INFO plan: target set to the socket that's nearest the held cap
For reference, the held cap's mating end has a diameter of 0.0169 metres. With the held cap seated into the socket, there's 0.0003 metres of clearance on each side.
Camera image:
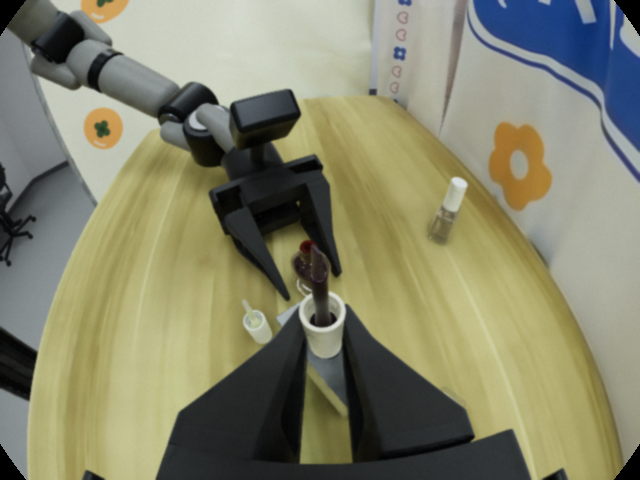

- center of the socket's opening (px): (326, 343)
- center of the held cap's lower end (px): (325, 343)
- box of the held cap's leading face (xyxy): [309, 329, 341, 358]
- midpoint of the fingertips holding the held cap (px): (323, 314)
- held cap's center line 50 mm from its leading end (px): (320, 298)
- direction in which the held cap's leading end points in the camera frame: [0.05, 0.64, 0.76]
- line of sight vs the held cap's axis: 17°
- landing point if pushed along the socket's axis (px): (325, 347)
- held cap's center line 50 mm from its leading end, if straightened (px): (323, 295)
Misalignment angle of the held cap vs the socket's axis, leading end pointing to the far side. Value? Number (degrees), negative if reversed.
1
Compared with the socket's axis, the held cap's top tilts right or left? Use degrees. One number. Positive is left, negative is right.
1
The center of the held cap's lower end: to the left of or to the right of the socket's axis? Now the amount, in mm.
left, 0.5 mm
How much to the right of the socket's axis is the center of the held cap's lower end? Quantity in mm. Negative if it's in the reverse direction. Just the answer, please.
-0.5
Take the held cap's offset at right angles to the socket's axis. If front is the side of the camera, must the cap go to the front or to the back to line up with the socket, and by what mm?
To the back, 1.9 mm.
